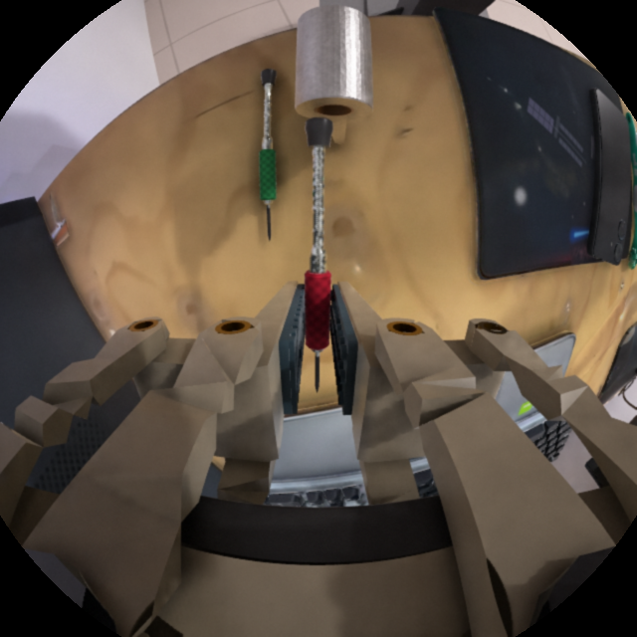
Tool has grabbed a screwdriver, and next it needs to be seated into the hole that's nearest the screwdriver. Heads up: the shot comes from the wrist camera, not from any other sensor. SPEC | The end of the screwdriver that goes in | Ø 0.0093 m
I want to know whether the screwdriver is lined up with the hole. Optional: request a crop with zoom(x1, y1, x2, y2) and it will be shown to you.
zoom(220, 80, 360, 220)
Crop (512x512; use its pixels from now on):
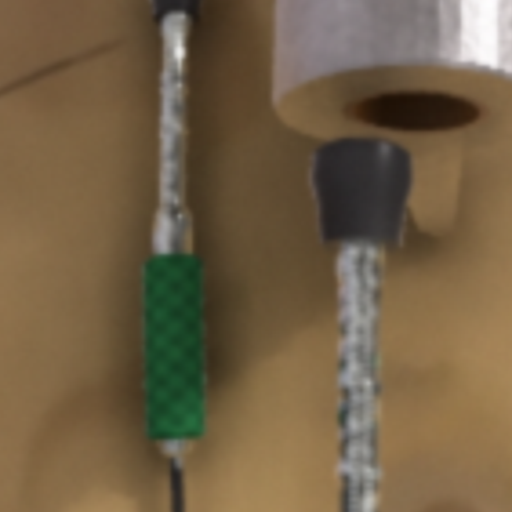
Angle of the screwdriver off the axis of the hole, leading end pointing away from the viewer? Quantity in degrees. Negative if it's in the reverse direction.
2
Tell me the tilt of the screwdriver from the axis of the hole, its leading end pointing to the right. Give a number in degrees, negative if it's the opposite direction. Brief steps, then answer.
Leading end at (361, 149)
30 mm back along its center line: (359, 451)
If it were straight, that would be at (359, 451)
The difference has a component of 0.3 px to the right
At about 10.79 px/mm, that's 0.3 / 10.79 = 0.0 mm
Its back end leans asin(0.0 / 30) = 0° that way
So: 0
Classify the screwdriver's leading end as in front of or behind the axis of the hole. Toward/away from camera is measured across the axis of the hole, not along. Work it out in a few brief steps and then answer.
Leading end at (361, 149), hole at (416, 112)
Gap along the axis ≈ 5.6 mm
Pushed straight in, it lands at (362, 98)
Its miss has a component of 13.8 px toward the viewer
Scale that way ≈ 3.25 px/mm
Offset = 13.8 / 3.25 = 4.2 mm
So: In front
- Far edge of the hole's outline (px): (414, 130)
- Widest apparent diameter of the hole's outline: 128 px
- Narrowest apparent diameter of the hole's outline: 38 px
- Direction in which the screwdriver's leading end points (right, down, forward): [0.01, -0.91, -0.41]
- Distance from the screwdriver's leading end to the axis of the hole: 6.6 mm
